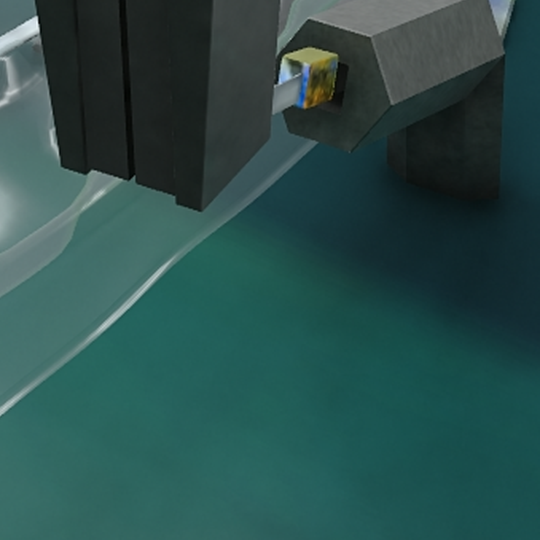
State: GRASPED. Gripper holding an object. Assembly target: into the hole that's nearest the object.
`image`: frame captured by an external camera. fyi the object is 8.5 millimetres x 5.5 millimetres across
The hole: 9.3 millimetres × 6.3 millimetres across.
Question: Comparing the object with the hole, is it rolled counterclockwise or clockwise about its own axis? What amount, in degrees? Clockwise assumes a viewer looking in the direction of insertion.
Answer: Counterclockwise, 2°

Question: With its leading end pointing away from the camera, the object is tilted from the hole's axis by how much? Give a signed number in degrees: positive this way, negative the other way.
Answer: 1

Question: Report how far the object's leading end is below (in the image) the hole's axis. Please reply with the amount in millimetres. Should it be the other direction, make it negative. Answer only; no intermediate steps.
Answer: -2.5

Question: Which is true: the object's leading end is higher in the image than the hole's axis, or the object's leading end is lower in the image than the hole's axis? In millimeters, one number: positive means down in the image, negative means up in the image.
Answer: -2.5
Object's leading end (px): (322, 73)
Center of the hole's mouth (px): (328, 85)
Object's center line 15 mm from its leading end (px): (283, 85)
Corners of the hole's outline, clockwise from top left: (317, 55), (349, 65), (340, 115), (309, 105)
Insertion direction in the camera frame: [0.45, -0.21, 0.87]
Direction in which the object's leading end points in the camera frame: [0.44, -0.17, 0.88]
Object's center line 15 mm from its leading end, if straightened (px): (282, 89)
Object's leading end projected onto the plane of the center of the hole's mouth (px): (327, 71)
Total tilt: 2°
